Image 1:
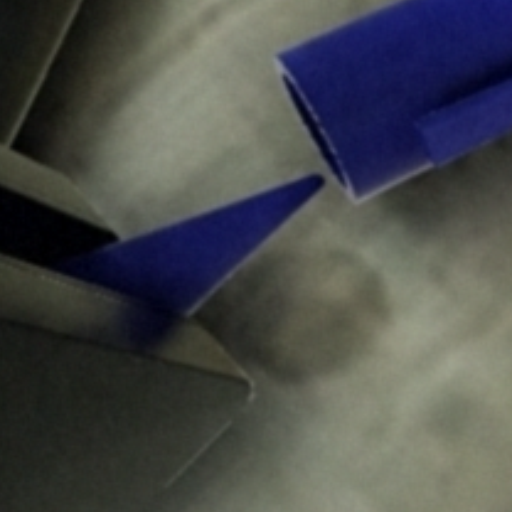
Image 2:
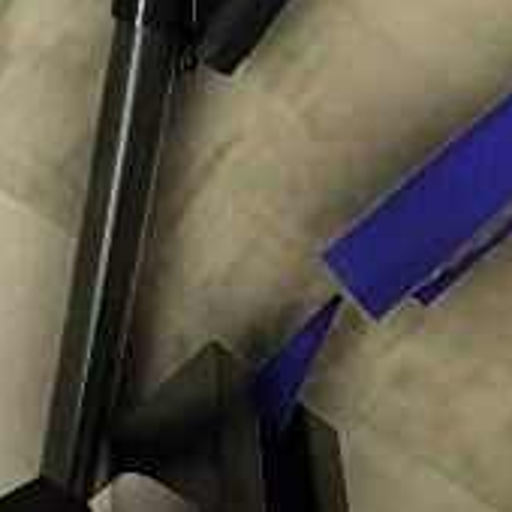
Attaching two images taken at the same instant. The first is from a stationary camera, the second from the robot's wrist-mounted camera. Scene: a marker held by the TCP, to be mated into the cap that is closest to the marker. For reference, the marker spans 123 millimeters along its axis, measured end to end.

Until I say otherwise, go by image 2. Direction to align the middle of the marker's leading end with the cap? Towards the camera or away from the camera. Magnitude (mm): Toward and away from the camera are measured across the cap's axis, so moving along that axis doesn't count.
3.6 mm towards
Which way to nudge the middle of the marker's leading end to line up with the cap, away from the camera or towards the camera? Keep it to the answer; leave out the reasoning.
towards
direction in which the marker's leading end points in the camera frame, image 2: [0.60, -0.79, 0.13]
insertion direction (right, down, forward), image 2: [0.76, -0.65, 0.07]
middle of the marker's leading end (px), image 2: (340, 294)
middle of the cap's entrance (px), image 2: (347, 289)
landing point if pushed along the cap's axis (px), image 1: (335, 171)
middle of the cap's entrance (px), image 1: (315, 132)
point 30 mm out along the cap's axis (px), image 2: (173, 442)
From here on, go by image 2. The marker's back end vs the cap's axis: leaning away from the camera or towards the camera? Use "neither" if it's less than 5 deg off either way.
neither
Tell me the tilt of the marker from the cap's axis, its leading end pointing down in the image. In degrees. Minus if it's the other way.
-12.9
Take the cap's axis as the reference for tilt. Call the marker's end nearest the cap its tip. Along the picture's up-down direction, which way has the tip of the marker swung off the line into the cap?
Upward
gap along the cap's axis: 1.1 mm
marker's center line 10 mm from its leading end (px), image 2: (296, 355)
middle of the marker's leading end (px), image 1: (322, 178)
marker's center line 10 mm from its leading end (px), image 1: (212, 245)
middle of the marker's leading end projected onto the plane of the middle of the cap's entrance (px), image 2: (346, 288)
